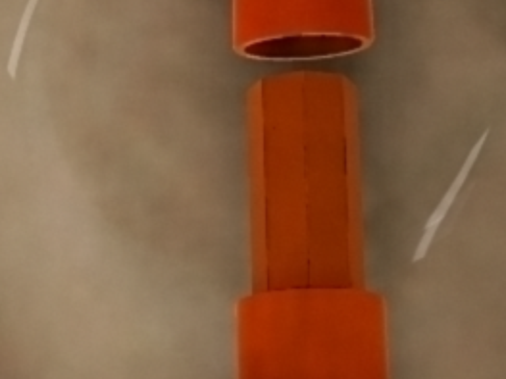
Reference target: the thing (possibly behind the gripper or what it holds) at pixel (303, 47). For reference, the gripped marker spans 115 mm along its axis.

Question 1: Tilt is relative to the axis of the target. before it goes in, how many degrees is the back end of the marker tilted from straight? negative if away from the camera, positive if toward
+10°
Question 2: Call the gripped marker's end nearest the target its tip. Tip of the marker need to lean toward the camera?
Yes
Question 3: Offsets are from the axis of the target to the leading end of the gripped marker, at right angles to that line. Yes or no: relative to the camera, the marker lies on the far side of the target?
No
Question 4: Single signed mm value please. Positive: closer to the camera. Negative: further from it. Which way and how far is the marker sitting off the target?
2.3
